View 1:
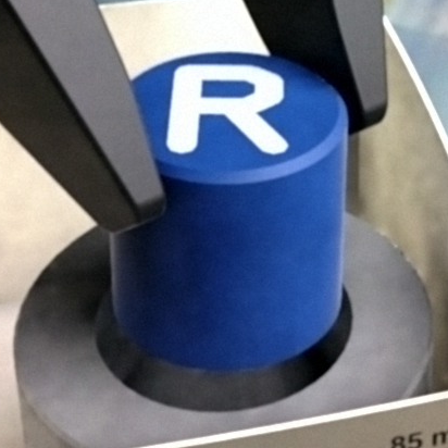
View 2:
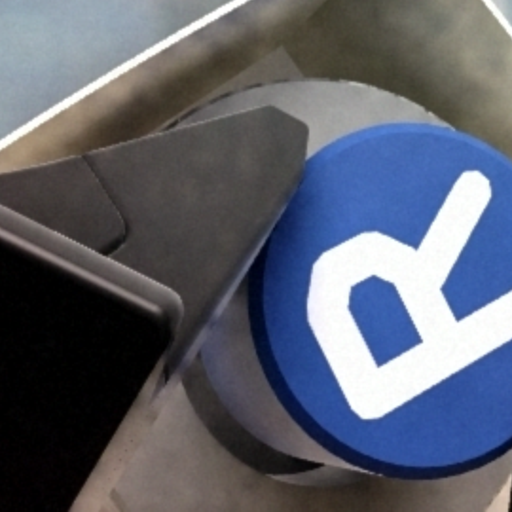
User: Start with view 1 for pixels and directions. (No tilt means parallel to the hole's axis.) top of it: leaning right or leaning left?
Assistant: right
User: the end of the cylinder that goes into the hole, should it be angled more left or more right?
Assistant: right
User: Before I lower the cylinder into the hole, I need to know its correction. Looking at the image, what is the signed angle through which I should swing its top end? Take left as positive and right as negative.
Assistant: 2°
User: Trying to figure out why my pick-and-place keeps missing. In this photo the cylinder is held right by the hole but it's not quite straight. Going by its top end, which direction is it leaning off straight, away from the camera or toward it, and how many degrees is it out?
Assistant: Away from the camera, 3°
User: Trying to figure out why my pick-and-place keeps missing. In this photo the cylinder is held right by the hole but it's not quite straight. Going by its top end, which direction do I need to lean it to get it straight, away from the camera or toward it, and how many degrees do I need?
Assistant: Toward the camera, 3°
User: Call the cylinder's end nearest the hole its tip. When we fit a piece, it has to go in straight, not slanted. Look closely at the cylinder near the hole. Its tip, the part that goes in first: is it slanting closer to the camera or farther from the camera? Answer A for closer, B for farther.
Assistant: A
